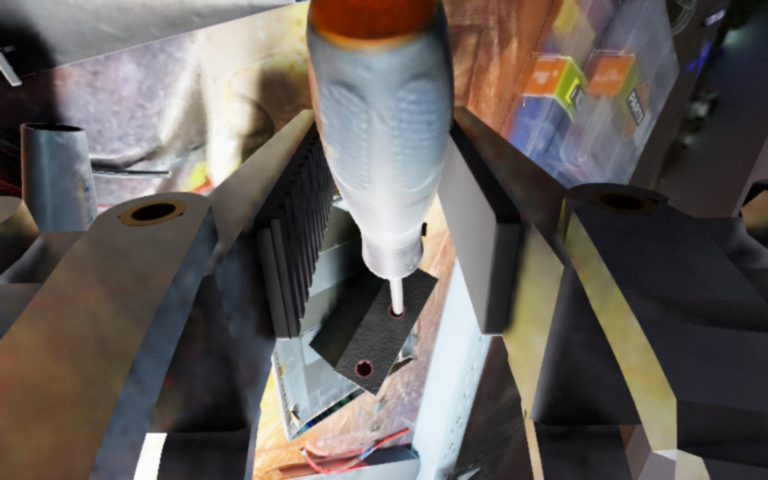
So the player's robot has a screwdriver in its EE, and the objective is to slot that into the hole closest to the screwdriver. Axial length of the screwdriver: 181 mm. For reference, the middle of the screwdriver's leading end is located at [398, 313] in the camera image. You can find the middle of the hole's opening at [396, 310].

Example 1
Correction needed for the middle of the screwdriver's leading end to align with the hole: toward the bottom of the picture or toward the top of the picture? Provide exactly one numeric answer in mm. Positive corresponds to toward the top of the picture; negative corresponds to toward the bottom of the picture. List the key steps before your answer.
Leading end at [398, 313], hole at [396, 310]
Gap along the axis ≈ 2.5 mm
Pushed straight in, it lands at [398, 313]
Its miss has a component of 3.8 px toward the bottom of the picture
Scale that way ≈ 1.78 px/mm
Offset = 3.8 / 1.78 = 2.1 mm
So: +2.1
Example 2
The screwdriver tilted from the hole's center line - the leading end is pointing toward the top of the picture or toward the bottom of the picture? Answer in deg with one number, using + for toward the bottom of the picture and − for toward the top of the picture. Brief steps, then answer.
Leading end at [398, 313]
50 mm back along its center line: [397, 280]
If it were straight, that would be at [404, 295]
The difference has a component of 14.6 px toward the top of the picture
At about 2.22 px/mm, that's 14.6 / 2.22 = 6.6 mm
Its rear end leans asin(6.6 / 50) = 8° that way, so its leading end points toward the bottom of the picture
So: +8
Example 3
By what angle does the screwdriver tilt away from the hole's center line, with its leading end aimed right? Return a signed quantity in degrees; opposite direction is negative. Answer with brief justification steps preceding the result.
Leading end at [398, 313]
50 mm back along its center line: [397, 280]
If it were straight, that would be at [404, 295]
The difference has a component of 6.7 px left
At about 2.25 px/mm, that's 6.7 / 2.25 = 3.0 mm
Its rear end leans asin(3.0 / 50) = 3° that way, so its leading end points right
So: +3
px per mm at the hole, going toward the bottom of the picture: 1.8
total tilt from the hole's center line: 8°
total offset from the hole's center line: 2.3 mm
